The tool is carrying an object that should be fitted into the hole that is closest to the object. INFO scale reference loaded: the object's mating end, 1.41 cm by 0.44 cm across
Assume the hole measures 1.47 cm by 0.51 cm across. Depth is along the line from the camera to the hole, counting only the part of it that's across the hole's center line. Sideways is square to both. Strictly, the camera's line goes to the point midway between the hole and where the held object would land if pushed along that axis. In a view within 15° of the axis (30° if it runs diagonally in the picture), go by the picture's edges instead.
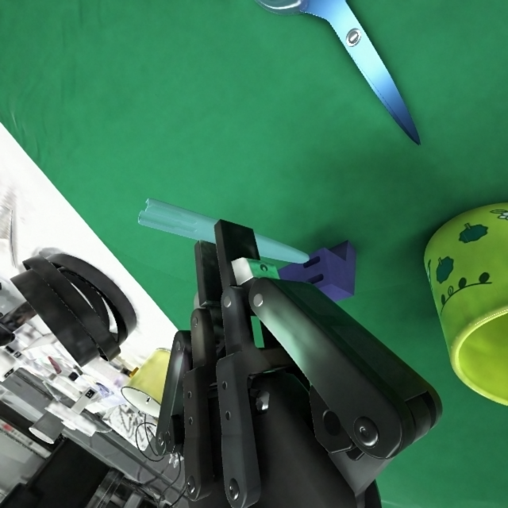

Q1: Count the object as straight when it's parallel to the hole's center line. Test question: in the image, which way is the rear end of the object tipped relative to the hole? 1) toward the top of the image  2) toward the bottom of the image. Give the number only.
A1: 2
